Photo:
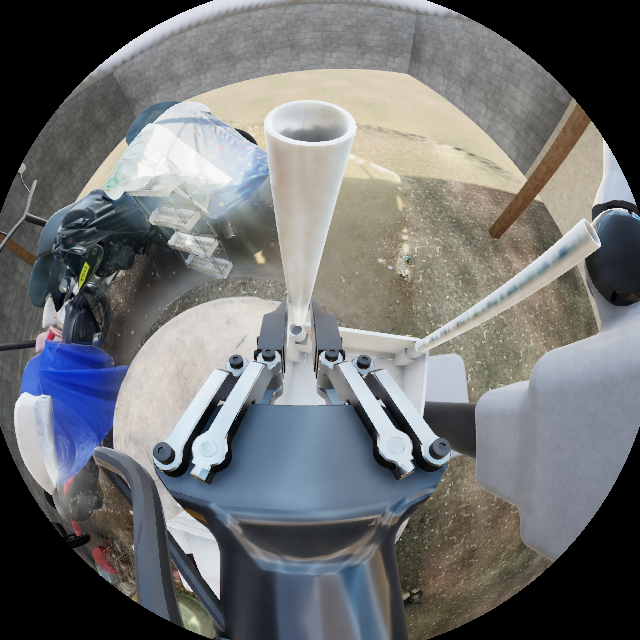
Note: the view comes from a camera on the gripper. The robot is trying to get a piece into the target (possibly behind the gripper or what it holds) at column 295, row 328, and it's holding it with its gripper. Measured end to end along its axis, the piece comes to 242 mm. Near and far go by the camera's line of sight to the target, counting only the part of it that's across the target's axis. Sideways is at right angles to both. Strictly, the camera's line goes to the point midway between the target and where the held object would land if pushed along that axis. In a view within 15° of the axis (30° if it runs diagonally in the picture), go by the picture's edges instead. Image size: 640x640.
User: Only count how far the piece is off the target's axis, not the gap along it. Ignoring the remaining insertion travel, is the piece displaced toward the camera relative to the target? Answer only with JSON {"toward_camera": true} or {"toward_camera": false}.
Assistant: {"toward_camera": false}
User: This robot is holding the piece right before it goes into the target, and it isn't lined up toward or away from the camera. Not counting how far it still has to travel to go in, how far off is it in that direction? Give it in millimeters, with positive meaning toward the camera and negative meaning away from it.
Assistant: -5 mm
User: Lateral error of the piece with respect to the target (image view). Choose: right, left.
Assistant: Right
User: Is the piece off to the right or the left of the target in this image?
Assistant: The right
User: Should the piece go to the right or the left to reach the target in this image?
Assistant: The left
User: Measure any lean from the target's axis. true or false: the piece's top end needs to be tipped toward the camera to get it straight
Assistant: false
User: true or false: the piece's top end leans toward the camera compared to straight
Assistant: true
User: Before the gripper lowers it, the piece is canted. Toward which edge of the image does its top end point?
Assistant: Right
